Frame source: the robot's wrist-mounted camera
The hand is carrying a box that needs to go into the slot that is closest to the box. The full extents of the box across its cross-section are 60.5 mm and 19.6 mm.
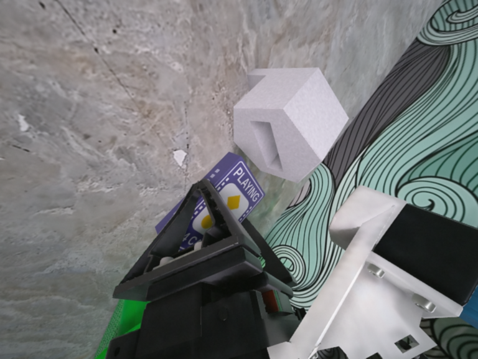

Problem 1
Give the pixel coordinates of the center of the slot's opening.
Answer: [268, 149]

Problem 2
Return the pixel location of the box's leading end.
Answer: [248, 174]

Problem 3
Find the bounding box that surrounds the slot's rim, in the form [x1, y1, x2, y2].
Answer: [249, 120, 283, 172]

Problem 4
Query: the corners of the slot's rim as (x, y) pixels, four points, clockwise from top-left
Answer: [249, 120], [270, 122], [283, 172], [267, 167]

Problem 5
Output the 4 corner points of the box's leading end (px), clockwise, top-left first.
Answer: [228, 151], [241, 155], [266, 194], [253, 188]

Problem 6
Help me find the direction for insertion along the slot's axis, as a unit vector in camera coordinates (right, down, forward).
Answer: [0.60, -0.73, 0.31]

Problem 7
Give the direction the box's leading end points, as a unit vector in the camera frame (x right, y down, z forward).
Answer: [0.66, -0.72, 0.22]

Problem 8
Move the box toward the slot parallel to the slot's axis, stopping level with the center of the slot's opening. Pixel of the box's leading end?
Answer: [263, 156]

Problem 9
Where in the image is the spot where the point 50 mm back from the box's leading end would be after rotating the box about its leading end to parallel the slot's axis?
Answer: [217, 214]

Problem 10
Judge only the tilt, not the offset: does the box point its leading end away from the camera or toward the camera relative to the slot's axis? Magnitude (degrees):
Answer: toward, 5 degrees

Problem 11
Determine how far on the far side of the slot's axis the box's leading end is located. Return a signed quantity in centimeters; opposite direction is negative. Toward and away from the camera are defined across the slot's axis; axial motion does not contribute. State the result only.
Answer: +1.54

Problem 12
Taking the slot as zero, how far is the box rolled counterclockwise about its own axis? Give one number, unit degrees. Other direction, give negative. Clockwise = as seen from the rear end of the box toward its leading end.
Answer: +5

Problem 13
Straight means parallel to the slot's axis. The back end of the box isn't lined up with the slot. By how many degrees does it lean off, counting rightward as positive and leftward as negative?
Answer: -3°

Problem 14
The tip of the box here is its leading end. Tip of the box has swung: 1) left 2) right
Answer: 2

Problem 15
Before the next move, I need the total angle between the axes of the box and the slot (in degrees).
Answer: 6 degrees

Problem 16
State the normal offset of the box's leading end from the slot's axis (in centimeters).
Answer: 1.55 cm
